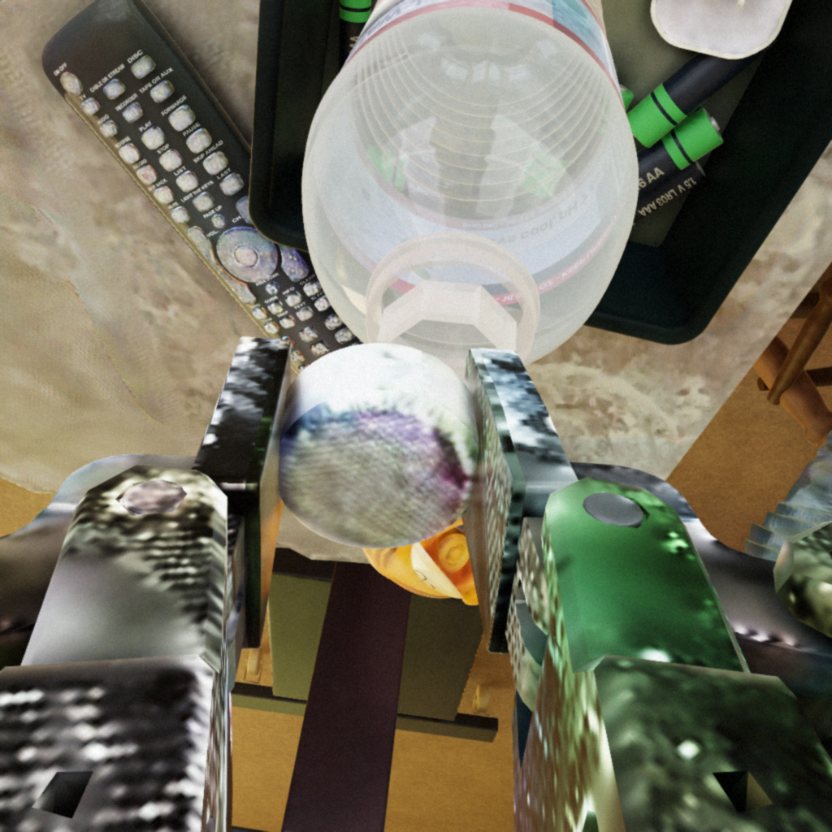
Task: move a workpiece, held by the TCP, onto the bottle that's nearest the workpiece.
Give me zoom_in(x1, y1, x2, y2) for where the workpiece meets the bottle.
zoom_in(220, 220, 610, 610)
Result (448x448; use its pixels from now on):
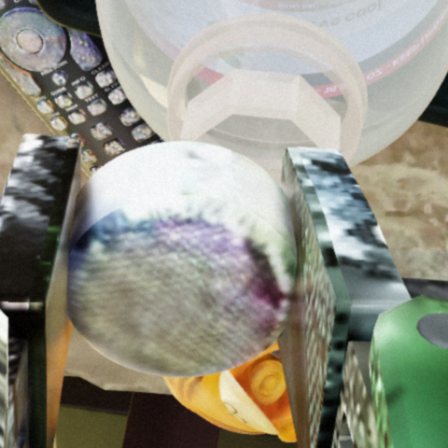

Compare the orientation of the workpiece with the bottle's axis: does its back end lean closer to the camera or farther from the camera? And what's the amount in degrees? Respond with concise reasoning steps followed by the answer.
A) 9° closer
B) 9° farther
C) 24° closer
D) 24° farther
If it were straight, the workpiece would be seen about 46° from end-on
It's seen about 37° from end-on
Its back end leans 46 - 37 = 9° closer to the camera, so its leading end points farther from the camera
Answer: A

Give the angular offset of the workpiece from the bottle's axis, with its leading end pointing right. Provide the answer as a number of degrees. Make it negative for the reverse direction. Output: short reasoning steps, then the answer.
Leading end at (182, 238)
10 mm back along its center line: (182, 294)
If it were straight, that would be at (168, 303)
The difference has a component of 11.9 px right
At about 9.2 px/mm, that's 11.9 / 9.2 = 1.3 mm
Its back end leans asin(1.3 / 10) = 7° that way, so its leading end points left
Answer: -7
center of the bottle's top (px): (257, 171)
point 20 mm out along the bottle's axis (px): (241, 287)
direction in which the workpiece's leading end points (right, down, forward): [-0.04, -0.59, 0.81]
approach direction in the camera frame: [0.11, -0.69, 0.71]
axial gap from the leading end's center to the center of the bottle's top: 13.7 mm
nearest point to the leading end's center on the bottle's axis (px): (247, 247)
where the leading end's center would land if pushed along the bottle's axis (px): (198, 163)
